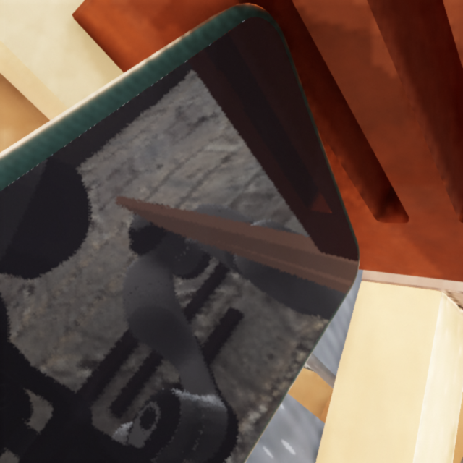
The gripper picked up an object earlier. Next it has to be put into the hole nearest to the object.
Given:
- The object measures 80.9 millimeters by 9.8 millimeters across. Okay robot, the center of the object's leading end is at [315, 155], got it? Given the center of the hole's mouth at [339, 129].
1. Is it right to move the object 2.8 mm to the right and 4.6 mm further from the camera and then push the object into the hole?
Not yet. That move goes the wrong way. Tilt the object's back end 10.7° to the right and 8.1° further from the camera, pivoting on its leading end. Turn it 3.5° anticlockwise, as seen from its back end. Shift the object 2.8 mm to the right and 4.6 mm nearer to the camera. Then push it straight in.
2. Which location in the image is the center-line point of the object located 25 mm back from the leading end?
[262, 216]
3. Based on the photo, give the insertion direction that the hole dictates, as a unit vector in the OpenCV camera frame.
[0.45, -0.82, 0.36]
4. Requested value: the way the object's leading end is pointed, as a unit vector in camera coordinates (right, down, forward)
[0.59, -0.66, 0.46]
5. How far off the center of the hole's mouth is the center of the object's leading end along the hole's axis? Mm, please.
7.2 mm
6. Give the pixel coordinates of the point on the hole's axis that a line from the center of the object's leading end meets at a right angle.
[329, 149]
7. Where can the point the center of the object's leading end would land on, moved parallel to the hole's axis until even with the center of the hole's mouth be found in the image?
[324, 136]
